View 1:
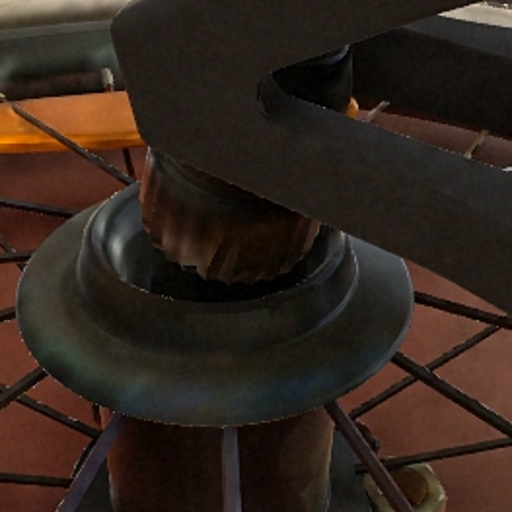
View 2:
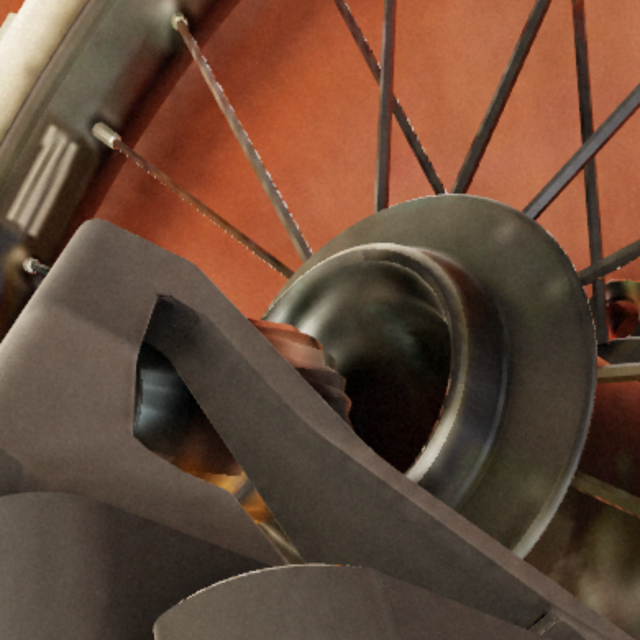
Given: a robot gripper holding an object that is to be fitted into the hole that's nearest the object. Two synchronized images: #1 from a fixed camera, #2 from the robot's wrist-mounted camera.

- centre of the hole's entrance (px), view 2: (332, 386)
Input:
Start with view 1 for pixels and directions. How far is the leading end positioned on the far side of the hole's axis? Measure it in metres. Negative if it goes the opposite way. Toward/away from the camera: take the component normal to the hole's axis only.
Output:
-0.0066
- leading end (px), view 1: (226, 227)
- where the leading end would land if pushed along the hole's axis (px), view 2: (306, 435)
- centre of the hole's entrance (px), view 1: (216, 226)
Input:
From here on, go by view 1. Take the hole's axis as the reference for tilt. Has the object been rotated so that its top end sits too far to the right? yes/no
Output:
yes
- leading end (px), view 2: (283, 424)
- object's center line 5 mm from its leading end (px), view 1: (232, 200)
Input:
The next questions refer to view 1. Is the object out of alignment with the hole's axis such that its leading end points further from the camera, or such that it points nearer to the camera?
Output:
further
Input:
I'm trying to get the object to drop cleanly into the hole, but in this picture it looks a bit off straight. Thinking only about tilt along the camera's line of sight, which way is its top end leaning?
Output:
Toward the camera
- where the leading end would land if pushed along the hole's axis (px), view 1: (226, 252)
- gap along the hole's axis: 0.0041 m
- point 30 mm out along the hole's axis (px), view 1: (213, 22)
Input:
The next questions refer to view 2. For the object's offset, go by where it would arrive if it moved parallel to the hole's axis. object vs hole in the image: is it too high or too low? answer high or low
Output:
low
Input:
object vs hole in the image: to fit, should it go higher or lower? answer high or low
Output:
high
